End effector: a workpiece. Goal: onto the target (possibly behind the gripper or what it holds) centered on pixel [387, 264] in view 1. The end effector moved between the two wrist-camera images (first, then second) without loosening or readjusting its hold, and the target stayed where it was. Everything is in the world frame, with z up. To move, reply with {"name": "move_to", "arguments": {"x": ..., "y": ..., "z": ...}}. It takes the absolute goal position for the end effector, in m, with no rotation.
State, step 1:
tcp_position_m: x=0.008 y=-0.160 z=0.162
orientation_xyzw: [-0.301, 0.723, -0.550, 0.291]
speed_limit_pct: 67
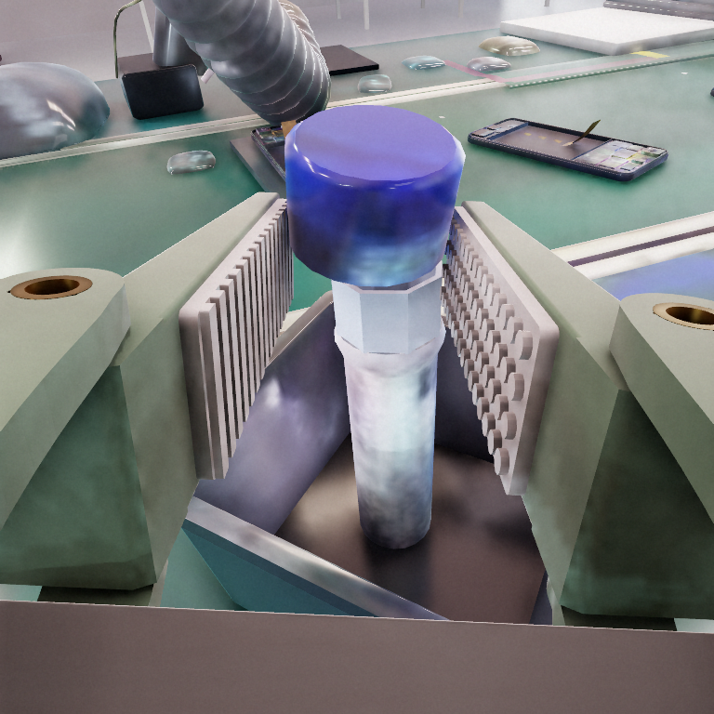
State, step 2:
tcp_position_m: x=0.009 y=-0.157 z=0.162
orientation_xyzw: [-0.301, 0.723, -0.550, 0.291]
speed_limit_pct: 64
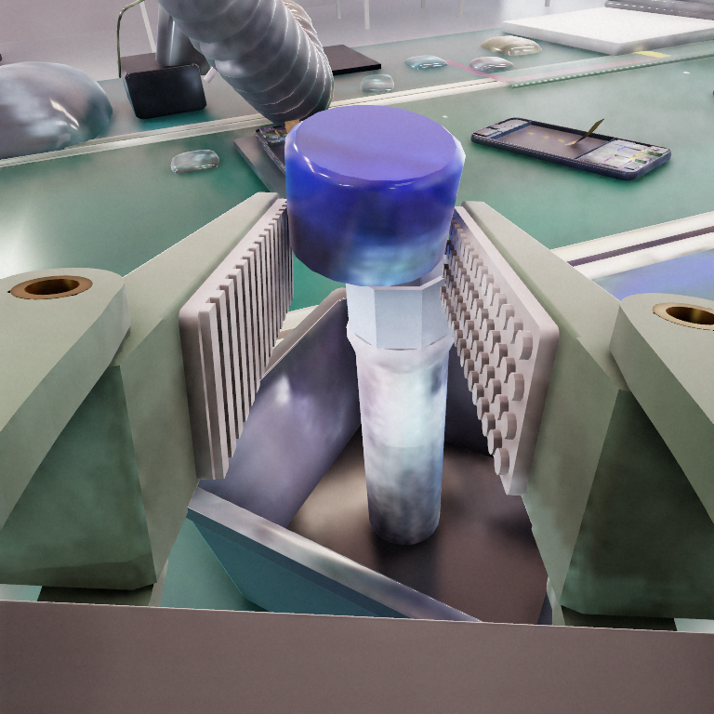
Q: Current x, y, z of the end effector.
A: x=0.009 y=-0.157 z=0.162

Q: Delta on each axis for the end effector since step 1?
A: x=0.001 y=0.003 z=0.000

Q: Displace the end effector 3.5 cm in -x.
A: {"name": "move_to", "arguments": {"x": -0.026, "y": -0.157, "z": 0.162}}
